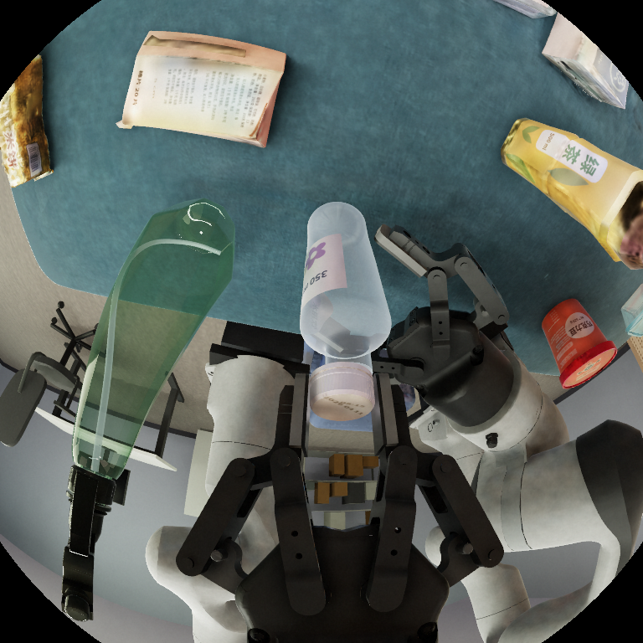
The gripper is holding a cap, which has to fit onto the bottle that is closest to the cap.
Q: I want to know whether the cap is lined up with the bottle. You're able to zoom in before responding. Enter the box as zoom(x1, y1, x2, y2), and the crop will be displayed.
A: zoom(270, 320, 400, 450)
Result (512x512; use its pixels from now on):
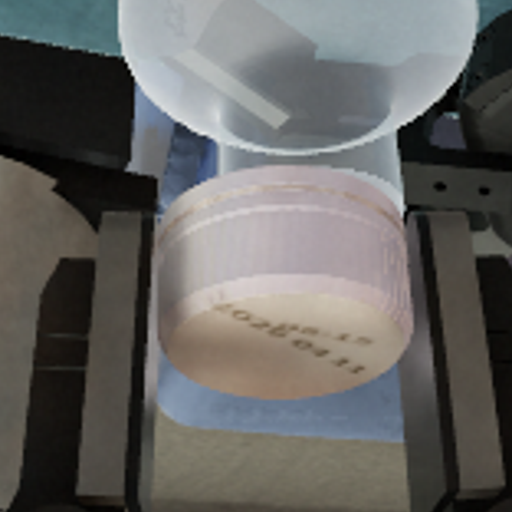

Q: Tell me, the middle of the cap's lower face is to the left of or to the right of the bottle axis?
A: left

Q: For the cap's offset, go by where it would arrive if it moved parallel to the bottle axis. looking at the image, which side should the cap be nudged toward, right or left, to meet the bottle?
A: right

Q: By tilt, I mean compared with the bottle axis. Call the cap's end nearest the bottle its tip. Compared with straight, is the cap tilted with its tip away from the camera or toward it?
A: It's tilted with its tip away from the camera.

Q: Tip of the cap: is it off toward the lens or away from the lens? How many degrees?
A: Away from the lens, 4°

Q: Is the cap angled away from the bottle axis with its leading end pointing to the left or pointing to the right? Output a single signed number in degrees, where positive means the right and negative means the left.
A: 0

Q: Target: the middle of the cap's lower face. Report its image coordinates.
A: (280, 237)

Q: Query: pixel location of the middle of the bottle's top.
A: (312, 215)

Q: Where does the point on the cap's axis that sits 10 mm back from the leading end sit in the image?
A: (282, 303)

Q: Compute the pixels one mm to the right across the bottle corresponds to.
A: 7.4

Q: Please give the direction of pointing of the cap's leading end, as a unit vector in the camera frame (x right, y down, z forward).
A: [0.02, -0.71, 0.71]

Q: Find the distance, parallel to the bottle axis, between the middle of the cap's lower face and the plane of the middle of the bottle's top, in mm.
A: 3.3 mm

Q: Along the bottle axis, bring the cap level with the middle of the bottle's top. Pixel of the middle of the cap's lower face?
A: (280, 216)

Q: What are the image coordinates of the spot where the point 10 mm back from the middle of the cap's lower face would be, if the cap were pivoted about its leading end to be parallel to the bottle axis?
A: (282, 305)
